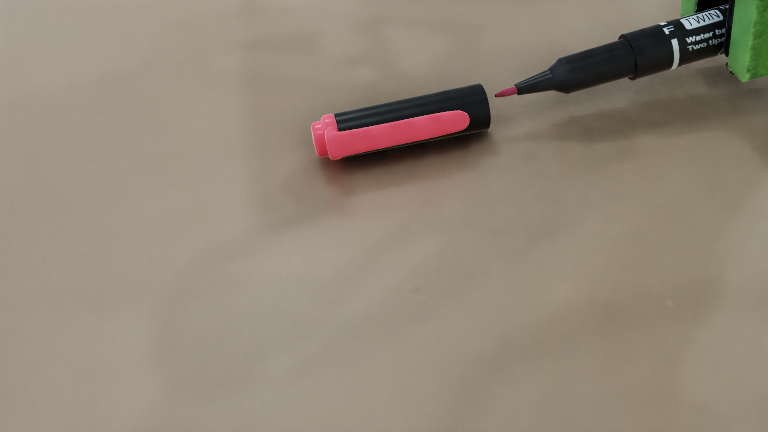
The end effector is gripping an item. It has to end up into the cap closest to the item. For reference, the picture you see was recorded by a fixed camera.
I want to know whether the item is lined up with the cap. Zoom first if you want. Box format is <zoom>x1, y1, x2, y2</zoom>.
<zoom>440, 30, 610, 200</zoom>
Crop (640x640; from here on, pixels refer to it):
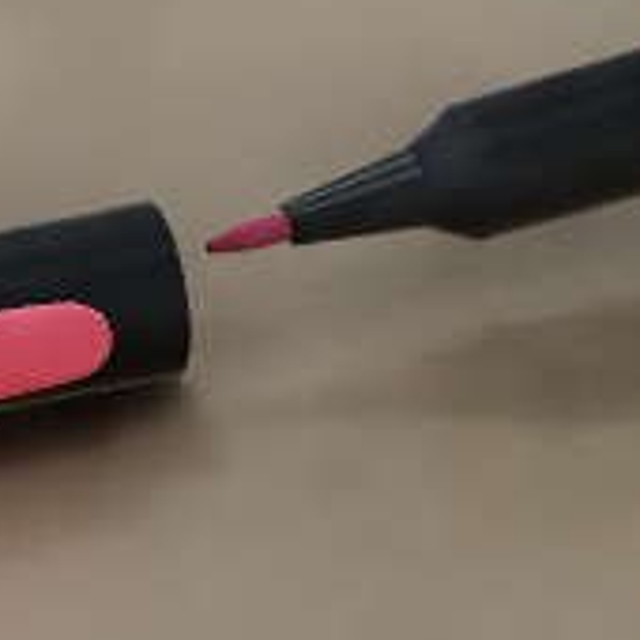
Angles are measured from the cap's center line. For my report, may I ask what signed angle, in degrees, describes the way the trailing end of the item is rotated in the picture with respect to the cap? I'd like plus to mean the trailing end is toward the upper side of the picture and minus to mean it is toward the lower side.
+5°
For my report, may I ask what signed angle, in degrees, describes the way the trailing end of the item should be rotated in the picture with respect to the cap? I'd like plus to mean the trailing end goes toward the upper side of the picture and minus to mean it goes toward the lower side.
-5°
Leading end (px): (205, 248)
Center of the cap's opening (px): (165, 287)
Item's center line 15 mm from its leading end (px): (442, 179)
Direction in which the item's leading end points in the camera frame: [-0.96, 0.28, -0.03]
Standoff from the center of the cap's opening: 2.4 mm
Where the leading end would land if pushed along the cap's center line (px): (167, 256)
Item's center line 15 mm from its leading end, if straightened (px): (442, 200)
